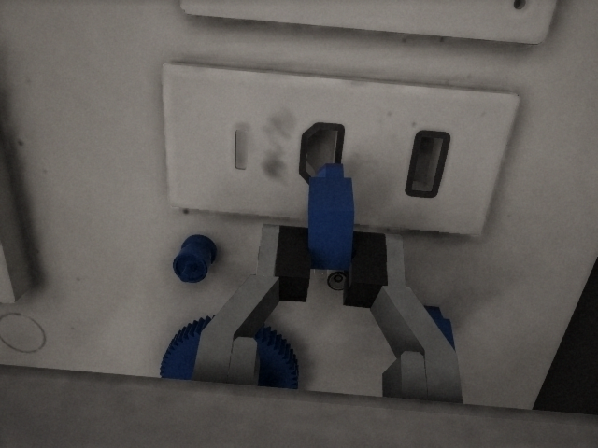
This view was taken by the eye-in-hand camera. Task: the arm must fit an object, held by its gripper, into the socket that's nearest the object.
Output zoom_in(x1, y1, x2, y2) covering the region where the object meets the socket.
zoom_in(250, 120, 410, 280)
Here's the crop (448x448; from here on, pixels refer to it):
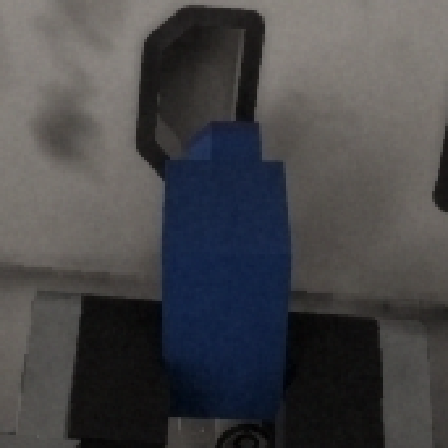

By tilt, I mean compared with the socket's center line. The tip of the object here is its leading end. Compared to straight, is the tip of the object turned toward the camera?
Yes

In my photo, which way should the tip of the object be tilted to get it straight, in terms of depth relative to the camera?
Away from the camera

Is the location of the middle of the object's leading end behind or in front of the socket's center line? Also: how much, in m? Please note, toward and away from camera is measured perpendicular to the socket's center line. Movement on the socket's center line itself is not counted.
Behind, 0.0062 m

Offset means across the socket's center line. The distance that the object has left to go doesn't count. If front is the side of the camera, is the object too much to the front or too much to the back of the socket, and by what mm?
Too much to the back, 6.2 mm.

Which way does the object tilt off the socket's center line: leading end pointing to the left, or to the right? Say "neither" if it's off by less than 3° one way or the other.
neither

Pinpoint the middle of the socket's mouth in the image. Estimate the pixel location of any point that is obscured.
(197, 100)

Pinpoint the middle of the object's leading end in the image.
(222, 188)

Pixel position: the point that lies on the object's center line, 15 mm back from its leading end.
(222, 267)

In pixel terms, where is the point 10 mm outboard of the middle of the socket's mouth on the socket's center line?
(197, 124)

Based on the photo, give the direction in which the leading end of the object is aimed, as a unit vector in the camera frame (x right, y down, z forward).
[0.05, -0.62, 0.79]

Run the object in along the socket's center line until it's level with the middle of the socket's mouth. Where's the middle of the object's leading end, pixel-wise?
(220, 148)
